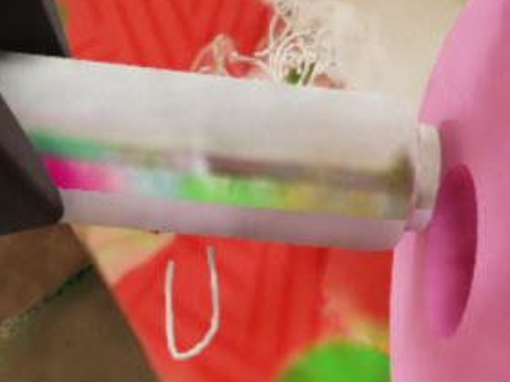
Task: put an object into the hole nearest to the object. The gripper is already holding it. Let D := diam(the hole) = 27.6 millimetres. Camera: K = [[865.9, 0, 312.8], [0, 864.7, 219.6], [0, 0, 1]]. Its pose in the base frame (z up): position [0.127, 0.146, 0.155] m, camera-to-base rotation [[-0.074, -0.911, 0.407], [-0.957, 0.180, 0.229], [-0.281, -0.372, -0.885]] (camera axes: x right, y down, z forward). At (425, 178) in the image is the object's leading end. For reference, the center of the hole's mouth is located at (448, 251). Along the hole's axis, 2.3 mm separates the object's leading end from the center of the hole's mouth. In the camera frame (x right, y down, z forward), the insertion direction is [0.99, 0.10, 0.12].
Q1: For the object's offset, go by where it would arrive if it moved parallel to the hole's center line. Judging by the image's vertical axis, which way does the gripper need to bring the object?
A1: Down
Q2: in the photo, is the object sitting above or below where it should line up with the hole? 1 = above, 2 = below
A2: 1
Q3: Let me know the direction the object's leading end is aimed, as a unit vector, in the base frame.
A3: [-0.11, -0.90, -0.41]
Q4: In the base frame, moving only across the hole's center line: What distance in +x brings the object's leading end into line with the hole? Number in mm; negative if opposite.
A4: -15
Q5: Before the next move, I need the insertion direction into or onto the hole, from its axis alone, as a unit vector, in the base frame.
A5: [-0.12, -0.90, -0.42]
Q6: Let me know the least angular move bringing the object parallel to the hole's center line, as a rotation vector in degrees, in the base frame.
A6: [0, 0, 0]
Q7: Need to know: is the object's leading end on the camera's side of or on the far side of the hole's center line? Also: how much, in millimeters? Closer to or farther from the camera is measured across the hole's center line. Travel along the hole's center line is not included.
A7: 11 mm to the far side
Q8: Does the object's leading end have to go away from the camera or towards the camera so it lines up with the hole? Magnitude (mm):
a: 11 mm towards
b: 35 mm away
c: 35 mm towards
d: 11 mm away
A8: a
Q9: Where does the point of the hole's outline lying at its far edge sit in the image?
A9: (427, 245)
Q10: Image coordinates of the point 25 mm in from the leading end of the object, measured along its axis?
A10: (275, 163)
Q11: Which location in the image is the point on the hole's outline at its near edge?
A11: (475, 258)
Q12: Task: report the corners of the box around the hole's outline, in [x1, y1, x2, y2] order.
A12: [425, 161, 477, 341]
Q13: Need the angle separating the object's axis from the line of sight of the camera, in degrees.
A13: 76
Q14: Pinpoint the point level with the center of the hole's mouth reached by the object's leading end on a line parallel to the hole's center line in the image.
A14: (439, 180)
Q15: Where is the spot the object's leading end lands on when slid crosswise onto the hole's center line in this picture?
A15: (434, 249)
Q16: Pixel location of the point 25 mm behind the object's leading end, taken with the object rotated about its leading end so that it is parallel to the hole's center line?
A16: (275, 161)
